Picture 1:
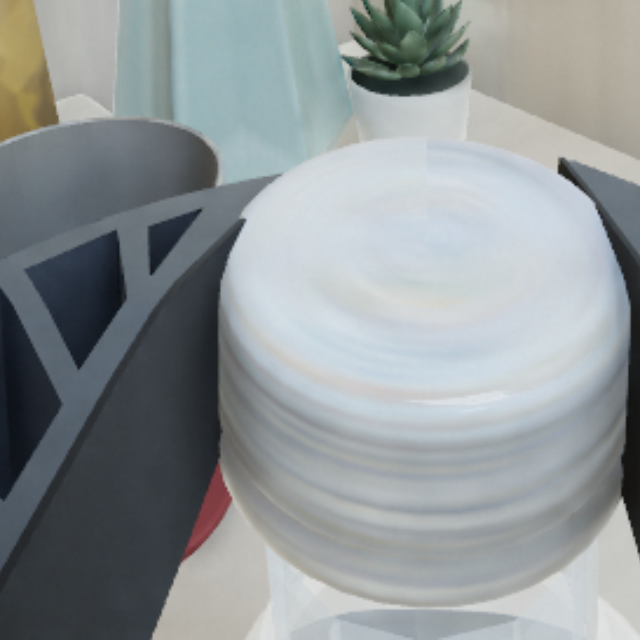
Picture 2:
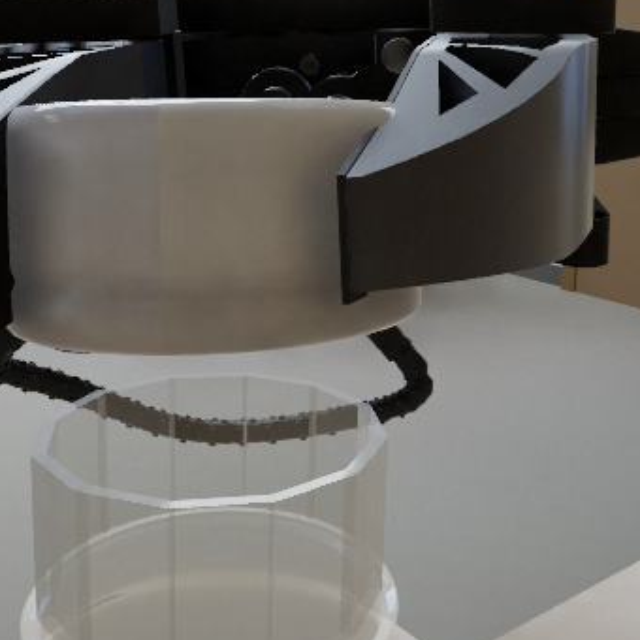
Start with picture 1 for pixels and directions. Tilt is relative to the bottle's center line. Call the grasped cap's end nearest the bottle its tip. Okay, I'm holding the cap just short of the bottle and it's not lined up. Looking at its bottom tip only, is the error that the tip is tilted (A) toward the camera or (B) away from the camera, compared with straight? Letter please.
B
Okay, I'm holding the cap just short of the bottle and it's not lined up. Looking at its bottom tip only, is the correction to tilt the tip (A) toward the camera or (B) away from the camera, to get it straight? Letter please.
A
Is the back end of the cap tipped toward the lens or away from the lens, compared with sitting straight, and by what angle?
Toward the lens, 5°
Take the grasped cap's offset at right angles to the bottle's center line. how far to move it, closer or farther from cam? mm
farther, 1.9 mm
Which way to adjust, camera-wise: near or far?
Far.
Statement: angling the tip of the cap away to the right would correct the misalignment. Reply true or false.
true
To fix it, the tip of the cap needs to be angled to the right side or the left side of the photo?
It needs to be angled to the right side.
